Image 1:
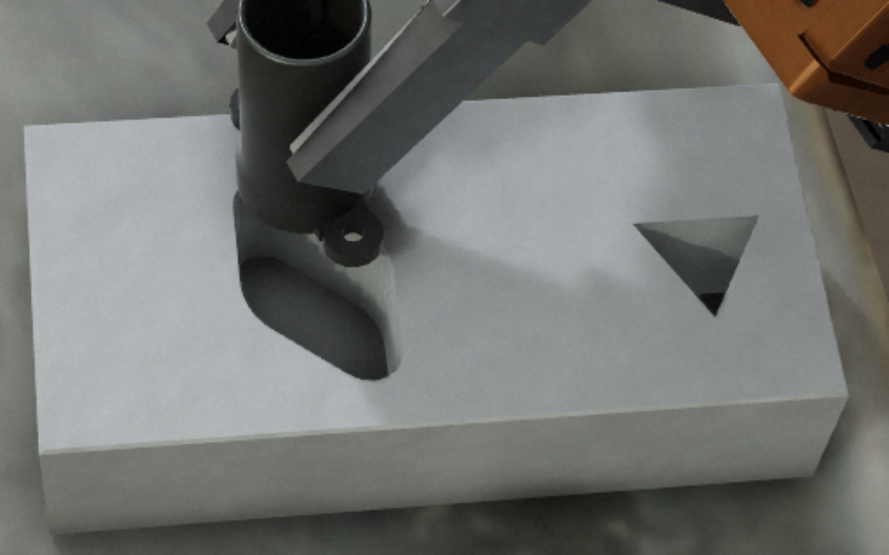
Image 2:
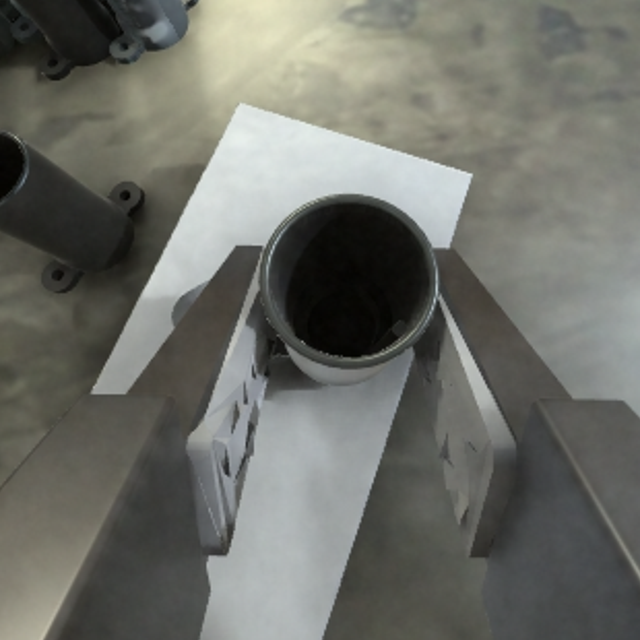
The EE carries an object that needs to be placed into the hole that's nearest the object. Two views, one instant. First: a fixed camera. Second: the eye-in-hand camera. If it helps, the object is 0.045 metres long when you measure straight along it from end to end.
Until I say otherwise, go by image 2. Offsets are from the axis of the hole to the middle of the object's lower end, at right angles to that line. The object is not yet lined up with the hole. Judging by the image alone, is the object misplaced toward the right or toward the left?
Toward the right

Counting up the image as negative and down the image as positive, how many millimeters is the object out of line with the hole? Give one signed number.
+5.9 mm

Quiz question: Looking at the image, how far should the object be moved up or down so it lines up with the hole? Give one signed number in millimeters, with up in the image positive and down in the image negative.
+5.9 mm

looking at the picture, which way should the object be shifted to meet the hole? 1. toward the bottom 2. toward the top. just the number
2

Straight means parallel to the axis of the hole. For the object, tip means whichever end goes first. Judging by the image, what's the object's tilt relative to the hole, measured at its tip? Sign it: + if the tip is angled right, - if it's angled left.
-3.8°

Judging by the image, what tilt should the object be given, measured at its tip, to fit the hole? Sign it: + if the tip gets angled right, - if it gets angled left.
3.8°
